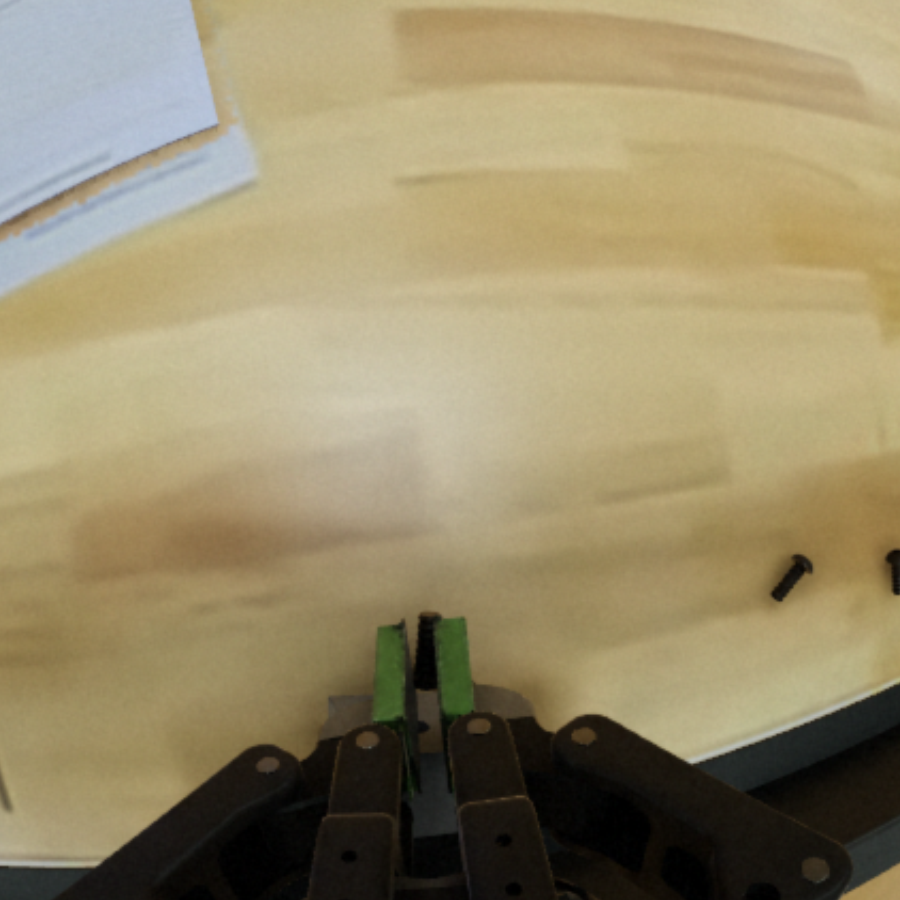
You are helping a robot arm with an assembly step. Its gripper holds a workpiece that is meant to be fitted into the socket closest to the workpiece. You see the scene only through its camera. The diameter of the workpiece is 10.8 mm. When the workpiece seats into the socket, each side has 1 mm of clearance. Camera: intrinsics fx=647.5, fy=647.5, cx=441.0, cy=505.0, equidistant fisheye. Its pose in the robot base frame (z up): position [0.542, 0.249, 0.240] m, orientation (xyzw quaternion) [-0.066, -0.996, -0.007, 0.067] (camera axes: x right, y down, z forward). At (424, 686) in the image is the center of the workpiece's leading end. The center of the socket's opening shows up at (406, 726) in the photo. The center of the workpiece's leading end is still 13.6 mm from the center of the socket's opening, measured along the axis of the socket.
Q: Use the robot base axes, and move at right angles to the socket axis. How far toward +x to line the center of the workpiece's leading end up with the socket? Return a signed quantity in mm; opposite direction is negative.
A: 3.3
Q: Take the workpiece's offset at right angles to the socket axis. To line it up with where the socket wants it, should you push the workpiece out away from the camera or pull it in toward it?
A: Push out
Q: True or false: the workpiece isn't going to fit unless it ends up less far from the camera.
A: False
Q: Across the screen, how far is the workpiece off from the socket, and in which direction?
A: 4.2 mm to the right
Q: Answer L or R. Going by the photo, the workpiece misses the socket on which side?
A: R
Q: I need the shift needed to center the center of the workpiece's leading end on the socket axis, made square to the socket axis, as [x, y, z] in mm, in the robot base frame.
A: [3.3, -0.6, -7.8]
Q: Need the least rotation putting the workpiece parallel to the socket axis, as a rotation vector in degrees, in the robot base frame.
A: [7, -1, 1]
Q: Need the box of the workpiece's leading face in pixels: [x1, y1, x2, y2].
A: [406, 679, 442, 694]
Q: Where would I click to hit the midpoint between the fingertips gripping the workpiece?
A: (423, 656)
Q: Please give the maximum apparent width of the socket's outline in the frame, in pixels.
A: 47 px
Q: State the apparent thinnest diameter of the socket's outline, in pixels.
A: 16 px
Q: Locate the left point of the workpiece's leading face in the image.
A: (405, 685)
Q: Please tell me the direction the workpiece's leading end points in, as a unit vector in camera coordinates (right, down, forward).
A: [-0.08, 0.99, 0.11]
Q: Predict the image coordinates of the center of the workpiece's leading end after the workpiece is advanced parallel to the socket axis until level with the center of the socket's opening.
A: (422, 736)
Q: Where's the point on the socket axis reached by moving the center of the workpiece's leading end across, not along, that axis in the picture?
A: (408, 678)
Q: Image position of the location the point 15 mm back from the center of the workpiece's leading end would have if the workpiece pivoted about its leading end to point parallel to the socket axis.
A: (427, 629)
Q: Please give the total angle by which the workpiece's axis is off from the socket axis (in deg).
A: 7°
